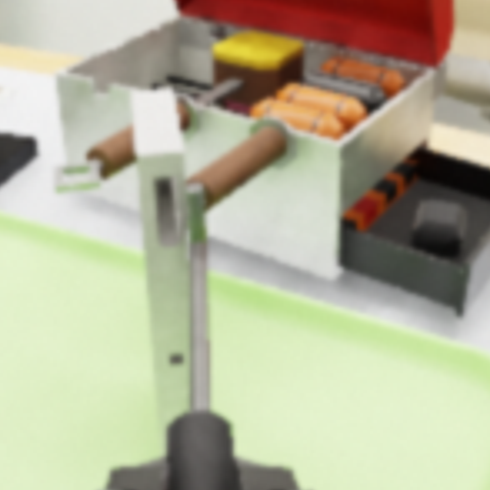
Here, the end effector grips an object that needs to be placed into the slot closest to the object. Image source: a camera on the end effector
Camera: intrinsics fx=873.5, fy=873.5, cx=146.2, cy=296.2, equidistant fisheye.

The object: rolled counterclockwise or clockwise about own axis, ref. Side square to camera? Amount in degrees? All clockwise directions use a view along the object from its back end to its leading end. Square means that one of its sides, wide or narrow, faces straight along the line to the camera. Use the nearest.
counterclockwise, 3°
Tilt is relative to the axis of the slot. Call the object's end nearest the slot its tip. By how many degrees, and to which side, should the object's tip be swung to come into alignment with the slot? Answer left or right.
5 degrees, left
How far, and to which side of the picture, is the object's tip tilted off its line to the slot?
5° to the right
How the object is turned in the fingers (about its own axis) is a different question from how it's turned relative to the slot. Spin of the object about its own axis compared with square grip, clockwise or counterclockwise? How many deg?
counterclockwise, 4°
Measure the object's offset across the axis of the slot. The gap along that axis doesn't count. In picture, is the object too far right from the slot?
Yes
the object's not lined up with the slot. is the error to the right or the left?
to the right
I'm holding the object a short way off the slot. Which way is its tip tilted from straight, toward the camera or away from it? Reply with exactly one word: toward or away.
toward
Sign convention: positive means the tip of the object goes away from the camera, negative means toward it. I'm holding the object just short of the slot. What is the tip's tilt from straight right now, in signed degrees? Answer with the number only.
-4
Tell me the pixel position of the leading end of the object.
(196, 214)
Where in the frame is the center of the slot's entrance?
(167, 213)
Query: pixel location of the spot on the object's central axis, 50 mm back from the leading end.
(197, 308)
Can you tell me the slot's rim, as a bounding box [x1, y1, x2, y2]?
[154, 176, 179, 247]
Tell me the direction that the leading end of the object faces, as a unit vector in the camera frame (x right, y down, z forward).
[0.04, -0.64, 0.77]
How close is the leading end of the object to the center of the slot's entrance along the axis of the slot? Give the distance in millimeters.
3.1 mm
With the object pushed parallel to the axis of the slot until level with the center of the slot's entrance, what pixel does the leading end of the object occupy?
(196, 210)
